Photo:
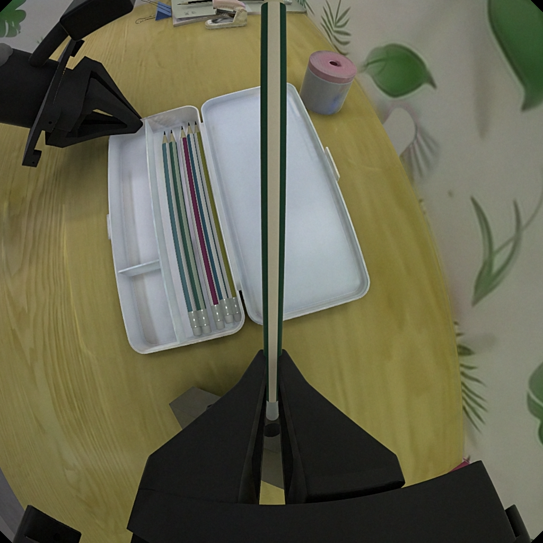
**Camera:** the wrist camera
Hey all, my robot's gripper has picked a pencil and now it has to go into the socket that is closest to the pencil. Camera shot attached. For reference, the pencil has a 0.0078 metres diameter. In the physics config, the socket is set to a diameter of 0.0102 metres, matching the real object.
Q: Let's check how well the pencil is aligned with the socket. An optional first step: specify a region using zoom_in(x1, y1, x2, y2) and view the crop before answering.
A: zoom_in(210, 350, 310, 450)
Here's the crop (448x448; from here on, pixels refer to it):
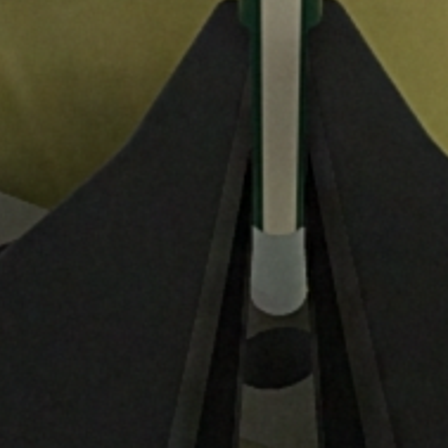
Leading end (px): (278, 295)
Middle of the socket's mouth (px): (277, 357)
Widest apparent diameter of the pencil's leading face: 55 px
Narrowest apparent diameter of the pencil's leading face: 44 px
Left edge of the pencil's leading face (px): (251, 300)
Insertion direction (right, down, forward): [0.21, 0.96, 0.20]
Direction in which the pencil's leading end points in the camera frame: [0.00, 0.90, 0.44]
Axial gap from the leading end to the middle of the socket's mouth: 2 mm
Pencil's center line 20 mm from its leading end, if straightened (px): (241, 171)
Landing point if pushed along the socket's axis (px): (281, 304)
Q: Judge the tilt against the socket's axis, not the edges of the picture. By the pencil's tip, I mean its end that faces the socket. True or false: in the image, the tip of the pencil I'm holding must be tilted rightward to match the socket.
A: True
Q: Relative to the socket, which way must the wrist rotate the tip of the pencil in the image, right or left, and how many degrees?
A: Right, 8.5 degrees
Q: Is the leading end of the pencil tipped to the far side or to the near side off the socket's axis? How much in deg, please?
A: Far side, 16.4 deg
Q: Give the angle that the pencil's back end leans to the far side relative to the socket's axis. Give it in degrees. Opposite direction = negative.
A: -16.4
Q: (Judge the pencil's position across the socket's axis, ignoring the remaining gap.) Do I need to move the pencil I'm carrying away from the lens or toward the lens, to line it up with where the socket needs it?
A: I need to move it toward the lens.
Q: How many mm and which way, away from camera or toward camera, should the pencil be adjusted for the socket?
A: 9 mm toward the camera.
